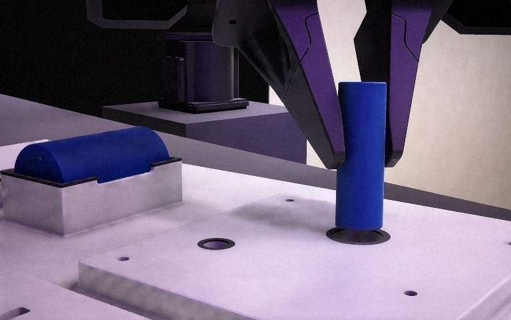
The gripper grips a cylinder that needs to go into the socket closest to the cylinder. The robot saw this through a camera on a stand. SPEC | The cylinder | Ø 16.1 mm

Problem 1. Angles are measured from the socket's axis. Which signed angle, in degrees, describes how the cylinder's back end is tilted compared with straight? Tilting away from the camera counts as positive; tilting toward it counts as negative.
+6°
